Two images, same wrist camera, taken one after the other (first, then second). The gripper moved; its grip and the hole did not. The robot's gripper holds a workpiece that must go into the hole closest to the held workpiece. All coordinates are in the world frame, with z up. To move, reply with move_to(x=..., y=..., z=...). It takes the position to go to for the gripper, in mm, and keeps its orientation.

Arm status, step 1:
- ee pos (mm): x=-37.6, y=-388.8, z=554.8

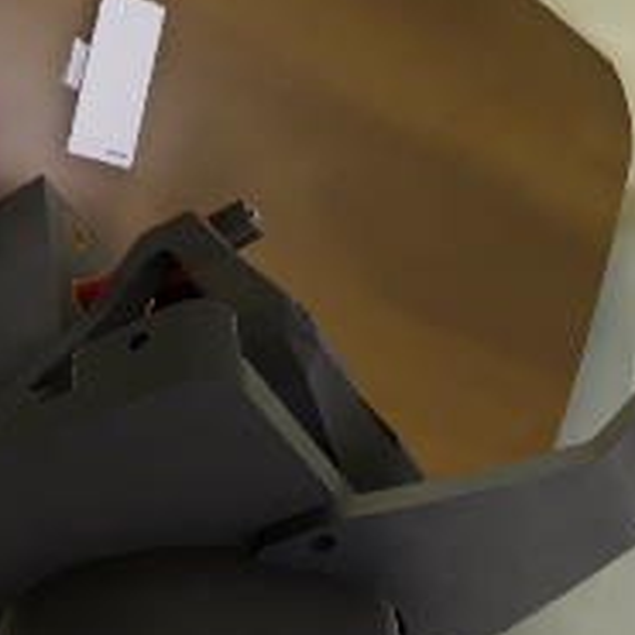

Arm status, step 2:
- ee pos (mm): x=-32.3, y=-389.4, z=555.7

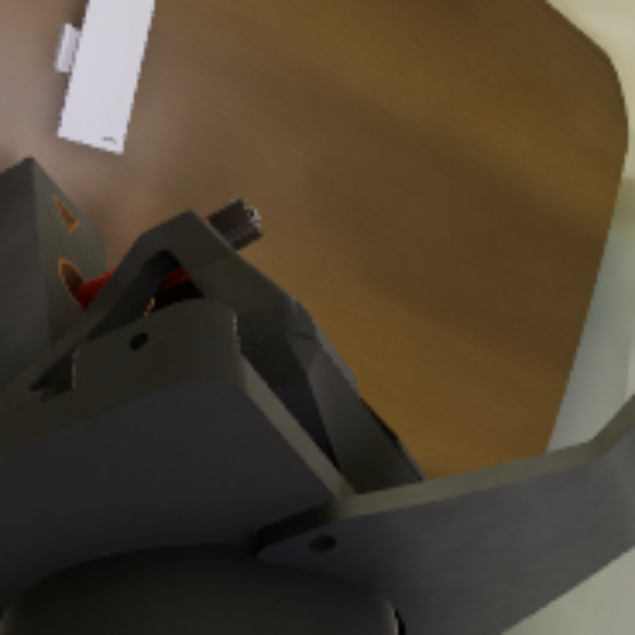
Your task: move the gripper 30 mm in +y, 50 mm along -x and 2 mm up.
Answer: move_to(x=-82.3, y=-359.4, z=557.7)
